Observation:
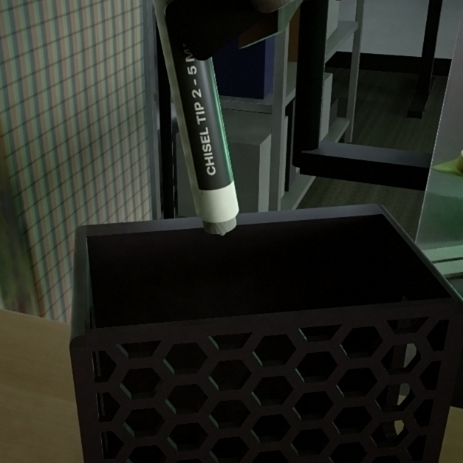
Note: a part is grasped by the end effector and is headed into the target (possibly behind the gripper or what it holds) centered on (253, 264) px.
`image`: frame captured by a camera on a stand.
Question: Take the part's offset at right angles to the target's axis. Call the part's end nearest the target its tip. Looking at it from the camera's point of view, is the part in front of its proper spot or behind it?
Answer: behind

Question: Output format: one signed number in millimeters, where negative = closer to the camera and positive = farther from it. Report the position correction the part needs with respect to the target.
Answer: -18.5

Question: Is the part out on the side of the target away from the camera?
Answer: Yes

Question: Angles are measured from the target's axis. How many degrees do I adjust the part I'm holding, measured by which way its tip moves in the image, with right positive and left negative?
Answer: -9.1°

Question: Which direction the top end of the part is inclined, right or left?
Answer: It is inclined to the left.

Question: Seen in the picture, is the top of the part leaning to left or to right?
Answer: left

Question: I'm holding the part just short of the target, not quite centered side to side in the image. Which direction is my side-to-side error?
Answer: Leftward.

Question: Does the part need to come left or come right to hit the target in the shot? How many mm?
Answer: Right, 12.2 mm
